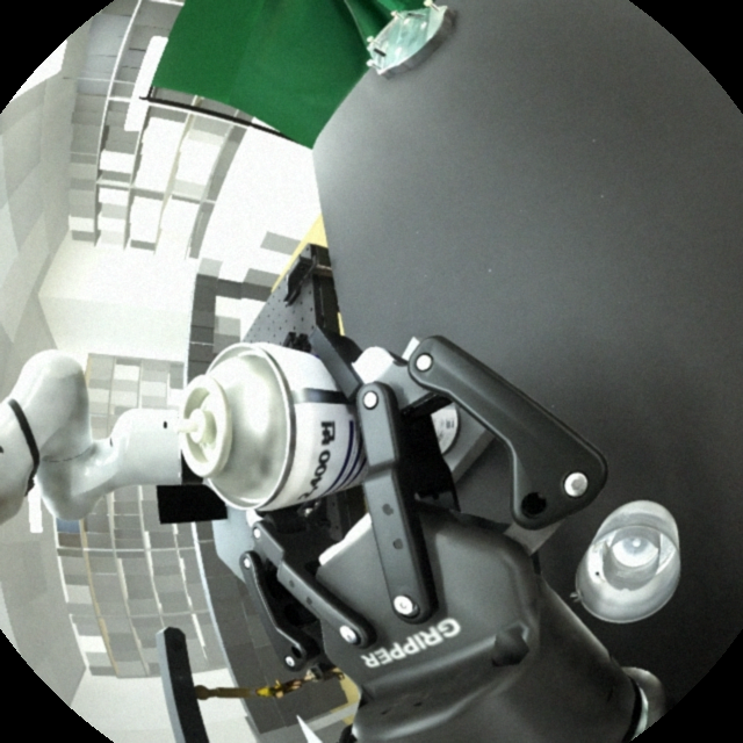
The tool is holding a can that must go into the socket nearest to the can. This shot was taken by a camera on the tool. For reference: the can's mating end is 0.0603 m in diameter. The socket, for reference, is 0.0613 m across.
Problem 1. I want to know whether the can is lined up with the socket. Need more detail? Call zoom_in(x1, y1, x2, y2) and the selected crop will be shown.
zoom_in(140, 220, 510, 590)
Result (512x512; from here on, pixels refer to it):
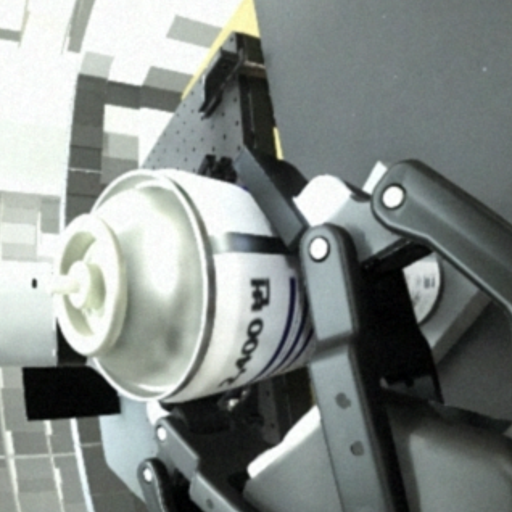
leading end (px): (390, 278)
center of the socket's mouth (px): (401, 278)
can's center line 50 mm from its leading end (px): (350, 280)
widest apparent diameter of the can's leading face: 102 px
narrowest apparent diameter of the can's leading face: 95 px
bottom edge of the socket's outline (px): (403, 331)
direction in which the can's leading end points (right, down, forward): [0.52, 0.12, 0.85]
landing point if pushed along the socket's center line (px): (402, 278)
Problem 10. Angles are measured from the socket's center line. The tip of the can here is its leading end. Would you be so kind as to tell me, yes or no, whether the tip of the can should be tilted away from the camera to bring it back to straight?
No
